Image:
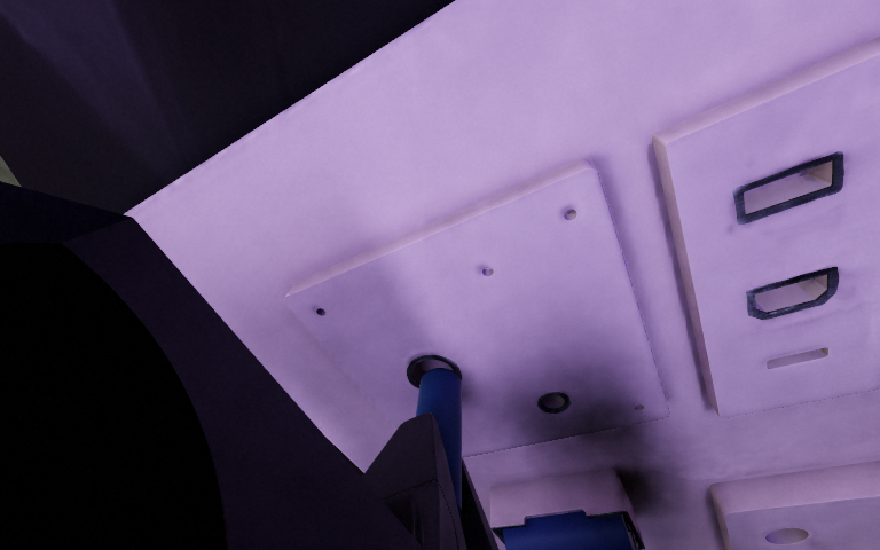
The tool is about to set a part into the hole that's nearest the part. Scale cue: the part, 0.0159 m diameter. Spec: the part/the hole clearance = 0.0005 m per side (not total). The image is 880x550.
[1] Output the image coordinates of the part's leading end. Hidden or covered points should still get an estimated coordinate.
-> (441, 383)

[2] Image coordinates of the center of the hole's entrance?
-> (433, 374)

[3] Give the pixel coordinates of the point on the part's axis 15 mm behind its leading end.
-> (438, 413)

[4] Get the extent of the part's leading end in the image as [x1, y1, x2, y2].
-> [420, 366, 461, 398]

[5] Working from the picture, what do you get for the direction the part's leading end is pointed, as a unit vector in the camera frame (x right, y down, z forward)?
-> [0.05, -0.44, 0.90]

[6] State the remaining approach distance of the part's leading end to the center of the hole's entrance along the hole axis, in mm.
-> 3.5 mm

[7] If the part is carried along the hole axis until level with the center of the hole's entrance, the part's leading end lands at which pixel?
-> (441, 376)

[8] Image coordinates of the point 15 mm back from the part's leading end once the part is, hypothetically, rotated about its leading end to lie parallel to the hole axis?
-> (437, 416)

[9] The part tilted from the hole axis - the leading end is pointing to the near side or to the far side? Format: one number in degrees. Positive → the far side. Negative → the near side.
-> 7

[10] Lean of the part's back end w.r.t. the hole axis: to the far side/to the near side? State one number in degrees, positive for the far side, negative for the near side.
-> -7
